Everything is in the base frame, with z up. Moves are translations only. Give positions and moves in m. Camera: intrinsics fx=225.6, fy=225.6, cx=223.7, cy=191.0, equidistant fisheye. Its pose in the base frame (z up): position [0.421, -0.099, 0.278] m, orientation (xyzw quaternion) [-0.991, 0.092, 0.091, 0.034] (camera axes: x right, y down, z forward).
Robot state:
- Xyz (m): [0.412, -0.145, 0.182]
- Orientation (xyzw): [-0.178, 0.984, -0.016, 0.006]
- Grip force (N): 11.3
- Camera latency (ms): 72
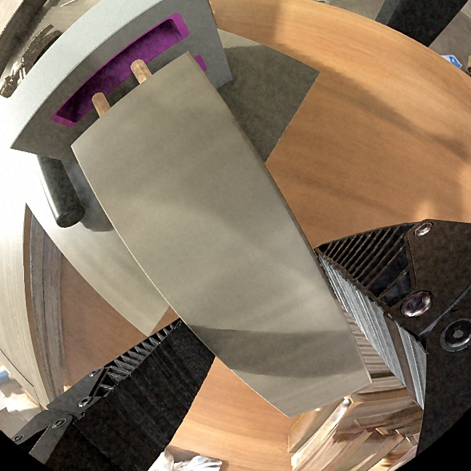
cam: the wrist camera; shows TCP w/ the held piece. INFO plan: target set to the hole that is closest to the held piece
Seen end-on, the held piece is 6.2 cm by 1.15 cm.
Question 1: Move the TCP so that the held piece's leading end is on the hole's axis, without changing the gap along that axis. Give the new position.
[0.413, -0.145, 0.182]
